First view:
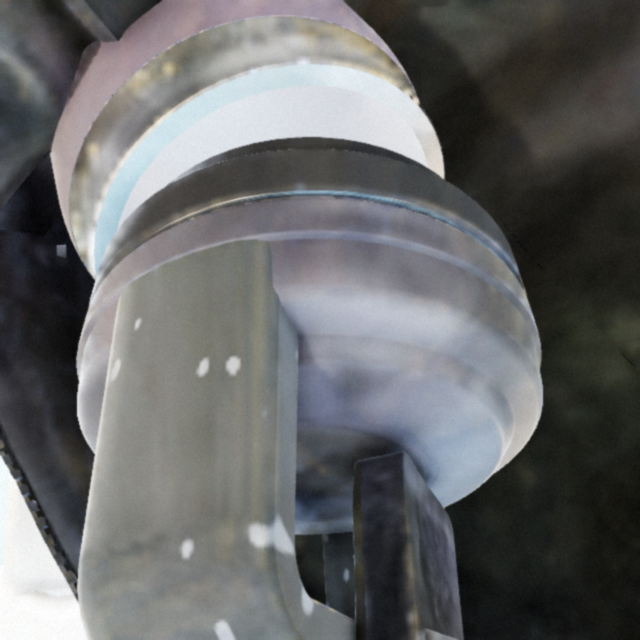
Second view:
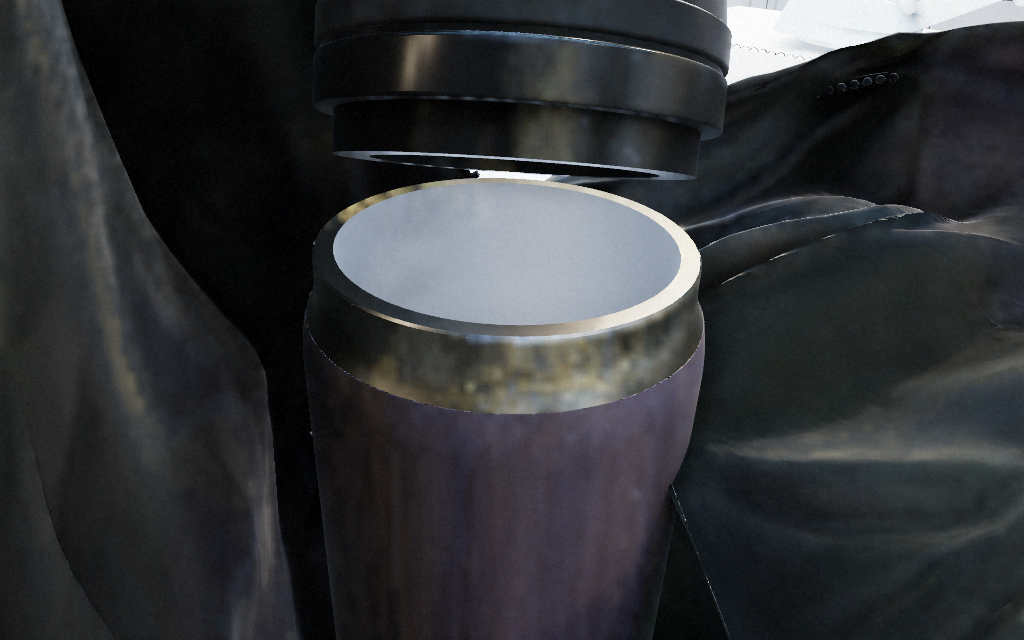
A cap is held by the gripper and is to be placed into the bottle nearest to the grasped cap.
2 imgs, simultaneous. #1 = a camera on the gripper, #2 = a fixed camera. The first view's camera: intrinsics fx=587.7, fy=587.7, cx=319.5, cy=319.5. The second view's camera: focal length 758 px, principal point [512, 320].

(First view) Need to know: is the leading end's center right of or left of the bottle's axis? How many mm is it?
0.0 mm
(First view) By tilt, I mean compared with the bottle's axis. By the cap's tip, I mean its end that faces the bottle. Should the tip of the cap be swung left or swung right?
It should be swung left.
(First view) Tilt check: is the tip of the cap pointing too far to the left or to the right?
right
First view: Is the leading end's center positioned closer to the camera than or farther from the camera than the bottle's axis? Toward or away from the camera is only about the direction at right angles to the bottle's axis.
Closer
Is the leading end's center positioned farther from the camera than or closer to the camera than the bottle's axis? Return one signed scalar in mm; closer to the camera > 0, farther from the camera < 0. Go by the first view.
0.8
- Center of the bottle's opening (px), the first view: [283, 242]
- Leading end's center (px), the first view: [308, 288]
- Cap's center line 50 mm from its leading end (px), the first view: [315, 544]
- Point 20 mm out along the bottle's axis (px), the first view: [318, 306]
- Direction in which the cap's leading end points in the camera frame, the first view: [-0.03, -0.78, 0.63]
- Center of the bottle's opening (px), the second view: [508, 240]
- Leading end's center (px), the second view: [514, 167]
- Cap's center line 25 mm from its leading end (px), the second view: [523, 33]
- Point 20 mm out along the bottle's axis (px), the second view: [511, 144]
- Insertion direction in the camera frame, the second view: [-0.04, 0.87, 0.49]
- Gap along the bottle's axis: 15.5 mm
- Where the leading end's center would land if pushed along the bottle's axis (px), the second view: [511, 240]
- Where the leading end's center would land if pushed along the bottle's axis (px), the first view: [282, 240]
